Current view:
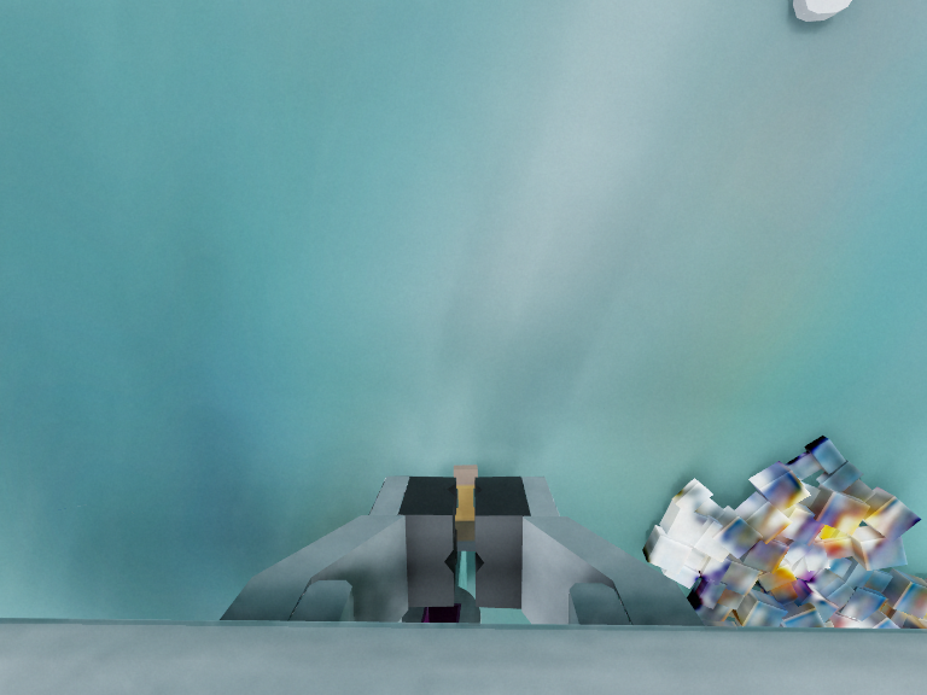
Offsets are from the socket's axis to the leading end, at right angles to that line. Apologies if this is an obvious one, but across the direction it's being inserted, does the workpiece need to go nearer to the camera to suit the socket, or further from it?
nearer

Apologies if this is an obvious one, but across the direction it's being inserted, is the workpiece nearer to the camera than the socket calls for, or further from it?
further

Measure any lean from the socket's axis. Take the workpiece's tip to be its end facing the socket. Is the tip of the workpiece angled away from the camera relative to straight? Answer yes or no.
no

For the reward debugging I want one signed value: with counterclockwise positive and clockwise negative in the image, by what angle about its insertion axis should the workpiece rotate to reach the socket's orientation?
-6°

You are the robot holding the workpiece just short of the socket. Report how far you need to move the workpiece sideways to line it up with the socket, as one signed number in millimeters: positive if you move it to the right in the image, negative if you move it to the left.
-5.6 mm
